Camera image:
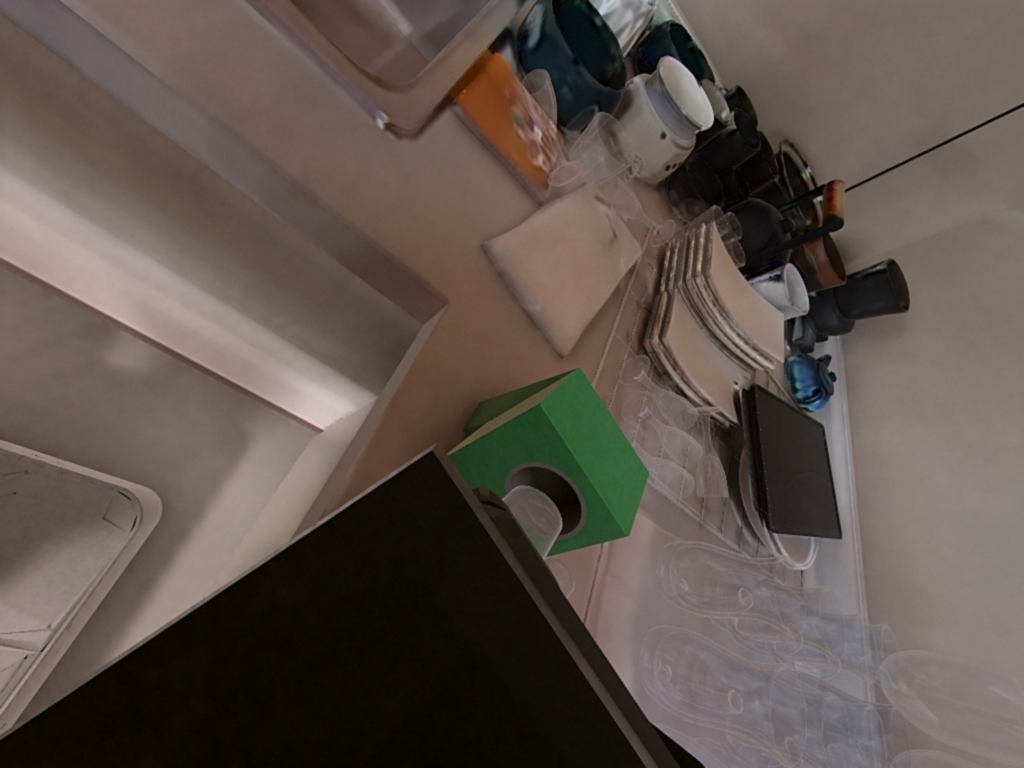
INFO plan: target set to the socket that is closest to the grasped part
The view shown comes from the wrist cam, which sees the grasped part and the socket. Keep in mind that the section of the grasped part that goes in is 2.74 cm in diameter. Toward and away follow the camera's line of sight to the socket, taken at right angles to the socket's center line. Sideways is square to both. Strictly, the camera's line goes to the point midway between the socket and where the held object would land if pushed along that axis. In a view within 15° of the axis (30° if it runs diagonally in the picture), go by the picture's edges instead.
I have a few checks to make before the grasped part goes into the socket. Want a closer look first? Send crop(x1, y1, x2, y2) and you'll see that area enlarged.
crop(430, 430, 580, 580)
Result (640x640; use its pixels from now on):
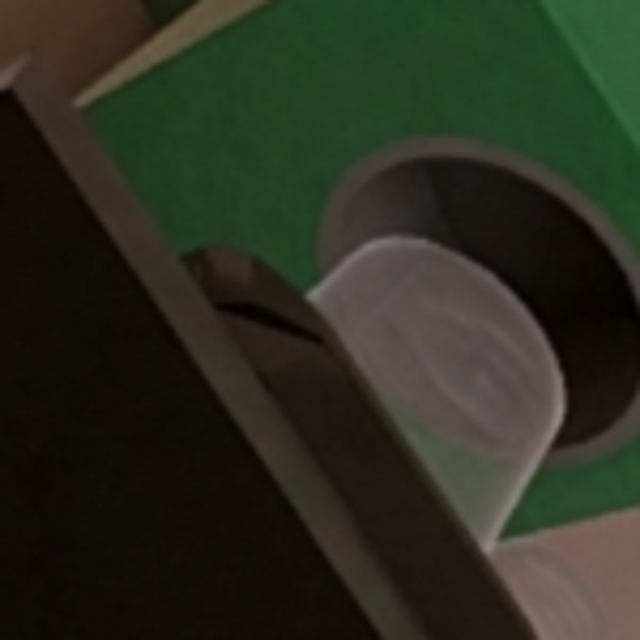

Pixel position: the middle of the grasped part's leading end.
(453, 341)

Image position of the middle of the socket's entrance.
(483, 305)

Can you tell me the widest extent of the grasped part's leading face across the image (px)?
268

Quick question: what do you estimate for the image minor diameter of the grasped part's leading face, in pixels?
157

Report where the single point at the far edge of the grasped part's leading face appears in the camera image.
(411, 403)

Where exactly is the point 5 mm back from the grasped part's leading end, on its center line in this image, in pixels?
(425, 376)

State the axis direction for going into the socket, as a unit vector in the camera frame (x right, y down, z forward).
[0.46, -0.32, 0.83]

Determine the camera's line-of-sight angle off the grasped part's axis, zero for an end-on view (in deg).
54

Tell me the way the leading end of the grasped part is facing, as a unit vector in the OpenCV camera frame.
[0.56, -0.40, 0.72]

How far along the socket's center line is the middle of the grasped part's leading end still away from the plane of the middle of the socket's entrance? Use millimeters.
2.2 mm

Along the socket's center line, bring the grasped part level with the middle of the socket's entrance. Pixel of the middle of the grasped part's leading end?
(462, 327)

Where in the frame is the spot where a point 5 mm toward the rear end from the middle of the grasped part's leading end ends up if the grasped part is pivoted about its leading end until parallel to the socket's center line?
(430, 373)

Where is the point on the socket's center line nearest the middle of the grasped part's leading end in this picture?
(474, 319)

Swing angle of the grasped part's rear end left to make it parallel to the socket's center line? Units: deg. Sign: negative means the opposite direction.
-3

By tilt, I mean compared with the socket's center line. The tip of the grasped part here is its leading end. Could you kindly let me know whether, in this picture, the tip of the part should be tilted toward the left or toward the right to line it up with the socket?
The tip should be tilted toward the left.

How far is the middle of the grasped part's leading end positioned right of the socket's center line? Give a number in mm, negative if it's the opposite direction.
-0.5

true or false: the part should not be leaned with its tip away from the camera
false

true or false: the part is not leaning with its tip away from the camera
true

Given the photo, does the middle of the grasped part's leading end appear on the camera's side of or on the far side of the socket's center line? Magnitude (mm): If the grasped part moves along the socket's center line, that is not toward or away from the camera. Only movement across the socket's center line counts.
3.8 mm to the far side

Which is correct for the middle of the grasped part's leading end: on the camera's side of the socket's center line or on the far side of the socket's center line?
Far side
